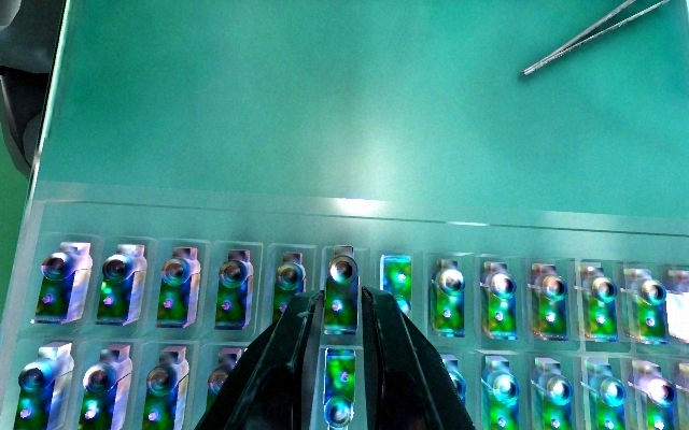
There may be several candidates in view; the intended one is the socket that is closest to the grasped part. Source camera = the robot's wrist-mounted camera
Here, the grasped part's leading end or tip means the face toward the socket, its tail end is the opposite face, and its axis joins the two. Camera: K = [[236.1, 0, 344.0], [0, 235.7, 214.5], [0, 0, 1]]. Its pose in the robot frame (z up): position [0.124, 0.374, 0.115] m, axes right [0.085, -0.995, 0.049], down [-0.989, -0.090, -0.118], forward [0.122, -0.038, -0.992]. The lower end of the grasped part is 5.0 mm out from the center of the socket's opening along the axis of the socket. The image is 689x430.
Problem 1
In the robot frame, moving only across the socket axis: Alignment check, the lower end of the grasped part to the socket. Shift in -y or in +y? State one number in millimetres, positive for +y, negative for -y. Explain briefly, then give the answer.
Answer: Move right ≈ 0.9 mm, along [0.08, -1.00, 0.00]
Move down in the image ≈ 4.0 mm, along [-1.00, -0.08, 0.00]
y: 0.9 × -1.0 + 4.0 × -0.08 = -1.2 mm
Final answer: -1.2

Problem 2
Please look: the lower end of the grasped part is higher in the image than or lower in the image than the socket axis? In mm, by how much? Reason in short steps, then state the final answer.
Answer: Leading end at (342, 286), socket at (344, 293)
Gap along the axis ≈ 5.0 mm
Pushed straight in, it lands at (341, 284)
Its miss has a component of 9.5 px up in the image
Scale that way ≈ 2.36 px/mm
Offset = 9.5 / 2.36 = 4.0 mm
Final answer: Higher, 4.0 mm

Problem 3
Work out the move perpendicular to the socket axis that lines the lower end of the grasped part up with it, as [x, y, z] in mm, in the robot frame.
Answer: [-3.9, -1.3, 0.0]
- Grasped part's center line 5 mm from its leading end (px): (342, 287)
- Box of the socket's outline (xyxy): [316, 245, 370, 344]
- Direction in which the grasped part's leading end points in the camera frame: [0.00, 0.23, 0.97]
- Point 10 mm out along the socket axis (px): (345, 299)
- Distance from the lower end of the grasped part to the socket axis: 4.1 mm
